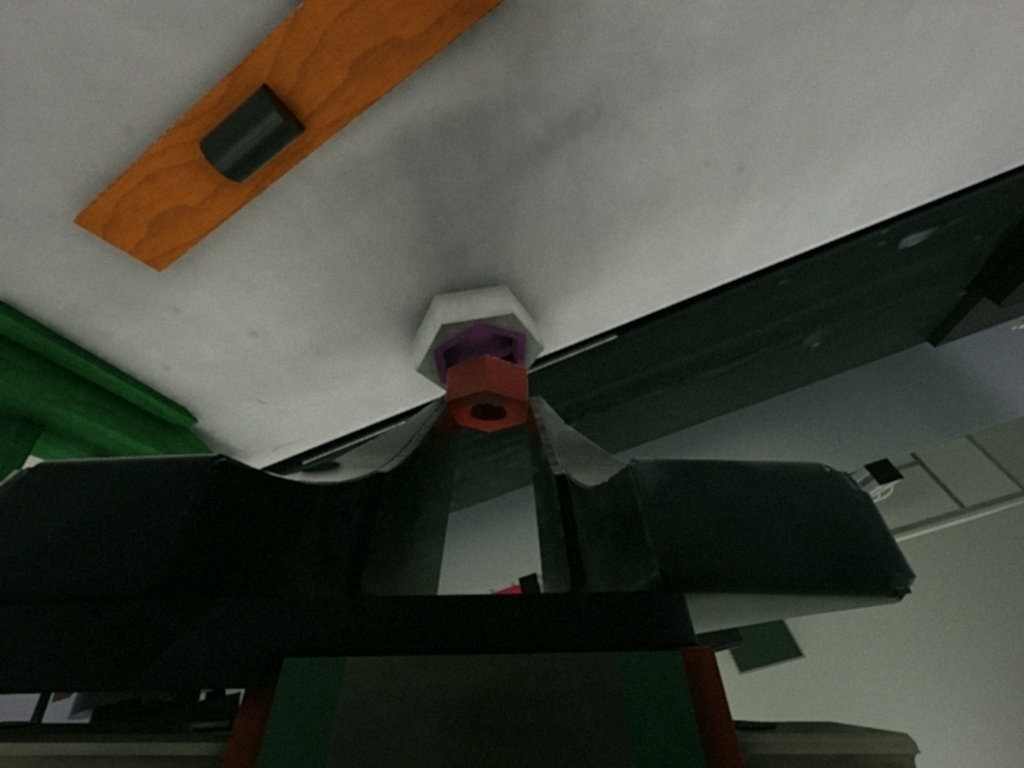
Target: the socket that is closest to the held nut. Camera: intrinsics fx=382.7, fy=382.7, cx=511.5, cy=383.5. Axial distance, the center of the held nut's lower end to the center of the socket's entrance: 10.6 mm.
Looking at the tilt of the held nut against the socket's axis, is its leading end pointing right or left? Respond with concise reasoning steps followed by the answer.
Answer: Leading end at (488, 379)
10 mm back along its center line: (487, 403)
If it were straight, that would be at (494, 401)
The difference has a component of 6.6 px left
At about 2.79 px/mm, that's 6.6 / 2.79 = 2.4 mm
Its rear end leans asin(2.4 / 10) = 14° that way, so its leading end points right
Final answer: Right

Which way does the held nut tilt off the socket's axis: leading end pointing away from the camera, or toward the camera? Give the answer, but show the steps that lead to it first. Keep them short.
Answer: If it were straight, the held nut would be seen about 53° from end-on
It's seen about 58° from end-on
Its rear end leans 58 - 53 = 5° away from the camera, so its leading end points toward the camera
Final answer: Toward

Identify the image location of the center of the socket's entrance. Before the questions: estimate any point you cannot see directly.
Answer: (481, 359)

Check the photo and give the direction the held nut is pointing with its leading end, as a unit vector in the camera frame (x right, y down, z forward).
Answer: [0.00, -0.85, 0.52]

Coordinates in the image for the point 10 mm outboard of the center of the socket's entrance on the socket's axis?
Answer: (486, 379)

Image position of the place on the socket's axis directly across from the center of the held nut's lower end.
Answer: (486, 380)

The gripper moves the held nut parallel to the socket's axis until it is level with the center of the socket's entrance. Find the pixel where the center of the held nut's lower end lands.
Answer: (483, 358)
